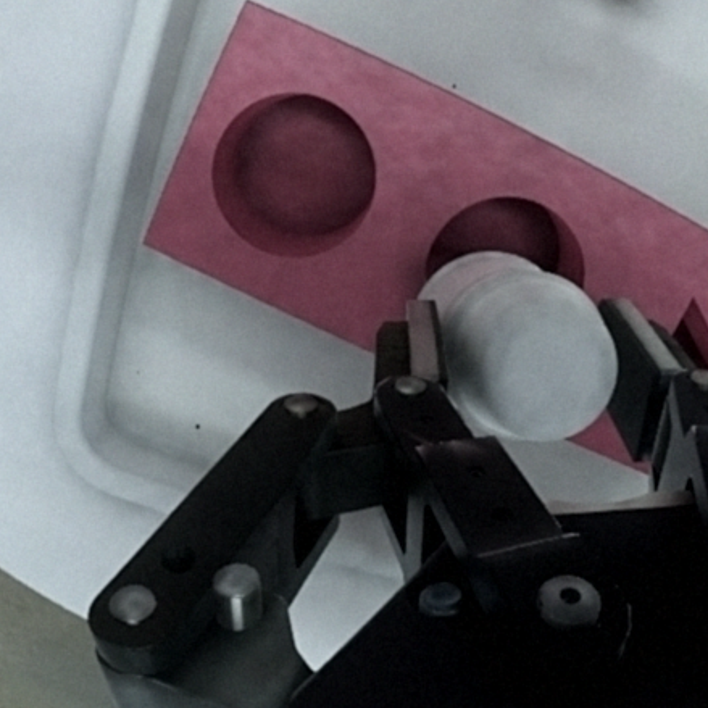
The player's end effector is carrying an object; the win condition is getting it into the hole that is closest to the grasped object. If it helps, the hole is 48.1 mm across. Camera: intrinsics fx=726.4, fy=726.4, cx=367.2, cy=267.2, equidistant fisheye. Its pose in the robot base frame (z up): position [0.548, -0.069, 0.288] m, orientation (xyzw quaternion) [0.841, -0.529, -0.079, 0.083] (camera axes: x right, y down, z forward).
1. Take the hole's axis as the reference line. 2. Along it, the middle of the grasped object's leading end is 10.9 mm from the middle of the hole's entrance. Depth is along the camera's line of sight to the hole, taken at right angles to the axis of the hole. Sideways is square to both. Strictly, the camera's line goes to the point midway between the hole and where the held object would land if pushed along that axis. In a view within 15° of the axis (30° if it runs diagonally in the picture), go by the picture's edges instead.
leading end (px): (489, 332)
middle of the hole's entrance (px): (505, 277)
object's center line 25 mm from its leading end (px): (505, 342)
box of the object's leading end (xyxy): [409, 251, 566, 410]
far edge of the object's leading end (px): (523, 401)
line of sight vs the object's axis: 11.2°
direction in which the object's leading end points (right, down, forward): [0.00, -0.02, 1.00]
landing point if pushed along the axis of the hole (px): (485, 320)
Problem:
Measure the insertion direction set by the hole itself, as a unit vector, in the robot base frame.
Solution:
[0.00, 0.00, -1.00]
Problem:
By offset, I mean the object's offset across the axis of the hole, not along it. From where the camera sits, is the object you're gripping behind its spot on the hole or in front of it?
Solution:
Behind
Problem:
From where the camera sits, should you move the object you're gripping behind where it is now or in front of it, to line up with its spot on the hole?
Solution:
In front
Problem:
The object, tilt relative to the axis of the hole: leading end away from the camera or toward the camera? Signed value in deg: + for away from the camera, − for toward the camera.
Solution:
9.6
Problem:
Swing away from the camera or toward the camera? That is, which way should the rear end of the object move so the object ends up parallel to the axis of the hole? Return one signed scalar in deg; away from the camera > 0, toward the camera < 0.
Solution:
9.6
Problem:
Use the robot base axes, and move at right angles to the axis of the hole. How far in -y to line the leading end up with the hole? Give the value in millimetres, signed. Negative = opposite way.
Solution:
-0.6
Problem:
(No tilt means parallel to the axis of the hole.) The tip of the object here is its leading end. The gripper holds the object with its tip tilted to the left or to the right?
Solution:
The tip is tilted to the left.
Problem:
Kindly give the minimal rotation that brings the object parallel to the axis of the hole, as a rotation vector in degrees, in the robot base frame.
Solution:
[3, -12, 0]
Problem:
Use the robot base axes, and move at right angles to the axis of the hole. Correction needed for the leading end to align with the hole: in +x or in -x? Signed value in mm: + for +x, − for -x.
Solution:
14.4
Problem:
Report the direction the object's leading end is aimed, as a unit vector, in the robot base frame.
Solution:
[-0.20, -0.05, -0.98]
